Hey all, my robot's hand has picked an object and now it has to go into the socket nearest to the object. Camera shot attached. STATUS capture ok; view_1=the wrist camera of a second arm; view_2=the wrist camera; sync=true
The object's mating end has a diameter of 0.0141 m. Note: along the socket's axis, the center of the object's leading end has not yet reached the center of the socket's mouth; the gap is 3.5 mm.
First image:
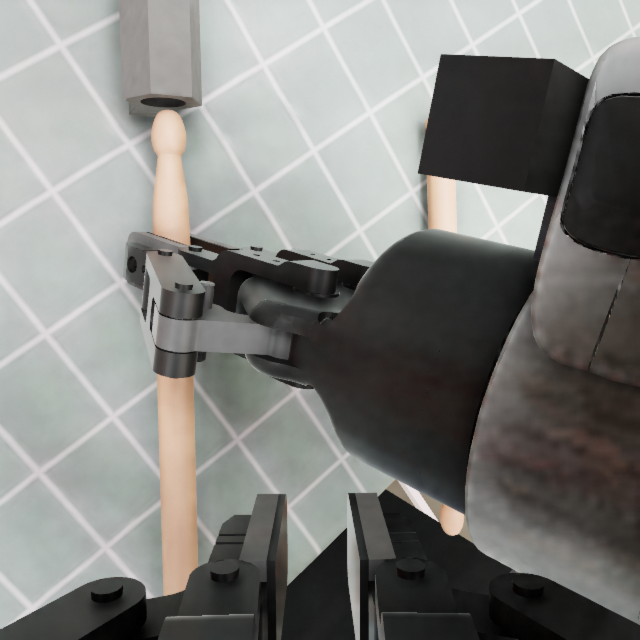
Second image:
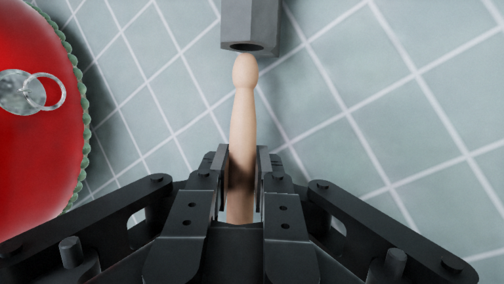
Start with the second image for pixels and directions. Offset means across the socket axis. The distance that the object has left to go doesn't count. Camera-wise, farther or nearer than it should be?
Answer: Nearer

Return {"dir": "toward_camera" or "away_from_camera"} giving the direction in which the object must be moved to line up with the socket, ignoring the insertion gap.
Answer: {"dir": "away_from_camera"}
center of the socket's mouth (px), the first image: (163, 102)
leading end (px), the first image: (168, 110)
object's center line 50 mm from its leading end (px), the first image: (171, 234)
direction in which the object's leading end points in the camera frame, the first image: [0.00, -0.99, -0.11]
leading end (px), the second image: (246, 53)
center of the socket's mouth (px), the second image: (246, 47)
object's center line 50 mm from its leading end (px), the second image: (242, 148)
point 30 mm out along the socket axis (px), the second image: (244, 104)
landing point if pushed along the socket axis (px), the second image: (246, 46)
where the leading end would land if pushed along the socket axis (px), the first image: (167, 101)
